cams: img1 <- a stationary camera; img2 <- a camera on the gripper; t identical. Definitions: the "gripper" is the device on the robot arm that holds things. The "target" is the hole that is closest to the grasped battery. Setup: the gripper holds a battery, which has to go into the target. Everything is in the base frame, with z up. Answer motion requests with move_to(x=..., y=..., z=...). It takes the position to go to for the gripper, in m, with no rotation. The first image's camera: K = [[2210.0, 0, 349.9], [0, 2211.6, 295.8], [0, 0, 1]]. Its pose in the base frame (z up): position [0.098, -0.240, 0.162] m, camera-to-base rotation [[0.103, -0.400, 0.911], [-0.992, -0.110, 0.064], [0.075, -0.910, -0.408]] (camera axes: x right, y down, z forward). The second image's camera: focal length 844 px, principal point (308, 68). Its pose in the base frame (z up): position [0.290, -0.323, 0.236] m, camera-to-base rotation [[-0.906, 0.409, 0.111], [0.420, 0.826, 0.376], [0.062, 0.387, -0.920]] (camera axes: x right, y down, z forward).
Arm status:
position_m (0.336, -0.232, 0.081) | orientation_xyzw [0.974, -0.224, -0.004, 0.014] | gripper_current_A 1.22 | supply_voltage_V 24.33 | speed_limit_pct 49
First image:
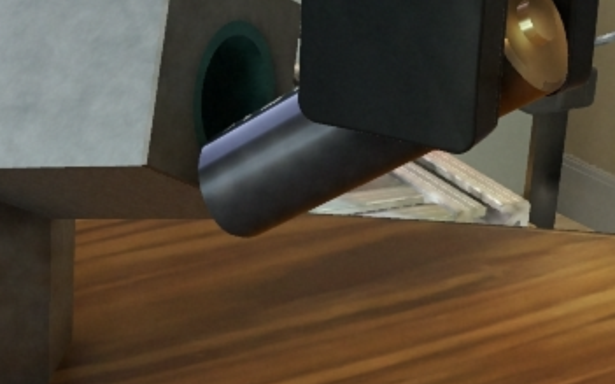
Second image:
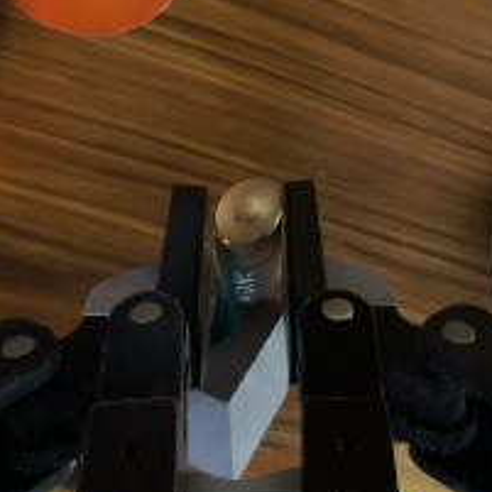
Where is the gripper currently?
(0.336, -0.232, 0.081)
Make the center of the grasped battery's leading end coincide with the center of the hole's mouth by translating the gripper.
move_to(x=0.349, y=-0.230, z=0.088)
